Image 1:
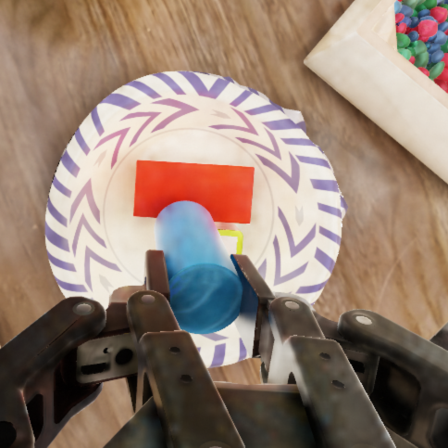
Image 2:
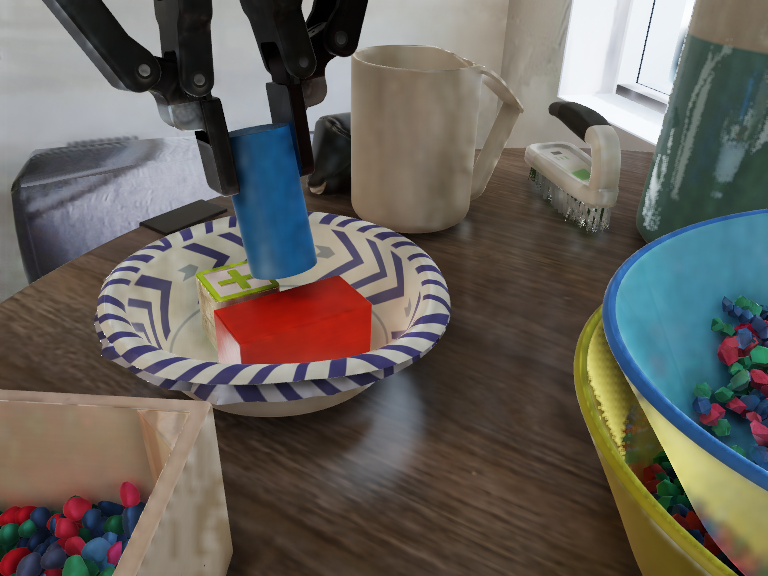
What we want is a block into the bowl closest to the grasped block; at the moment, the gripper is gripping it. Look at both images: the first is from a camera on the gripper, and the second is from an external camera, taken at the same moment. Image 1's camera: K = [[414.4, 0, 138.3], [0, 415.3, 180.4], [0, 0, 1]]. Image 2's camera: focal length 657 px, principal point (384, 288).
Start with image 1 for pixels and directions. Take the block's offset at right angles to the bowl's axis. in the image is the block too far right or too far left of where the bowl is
too far left
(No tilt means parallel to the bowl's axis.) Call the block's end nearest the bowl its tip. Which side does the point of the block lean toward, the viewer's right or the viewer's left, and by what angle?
The viewer's left, 3°
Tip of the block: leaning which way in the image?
Left
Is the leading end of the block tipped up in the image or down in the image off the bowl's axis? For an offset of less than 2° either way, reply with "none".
up
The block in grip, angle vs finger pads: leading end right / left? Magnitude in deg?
0°
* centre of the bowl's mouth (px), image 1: (188, 225)
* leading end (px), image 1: (183, 228)
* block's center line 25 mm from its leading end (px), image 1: (190, 252)
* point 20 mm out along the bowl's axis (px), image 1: (192, 233)
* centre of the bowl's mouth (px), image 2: (279, 279)
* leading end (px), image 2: (284, 268)
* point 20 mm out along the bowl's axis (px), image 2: (277, 238)
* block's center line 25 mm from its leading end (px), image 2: (271, 212)
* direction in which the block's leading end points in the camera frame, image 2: [0.16, 0.92, 0.35]
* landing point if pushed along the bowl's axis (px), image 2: (284, 277)
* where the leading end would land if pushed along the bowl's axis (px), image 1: (183, 226)
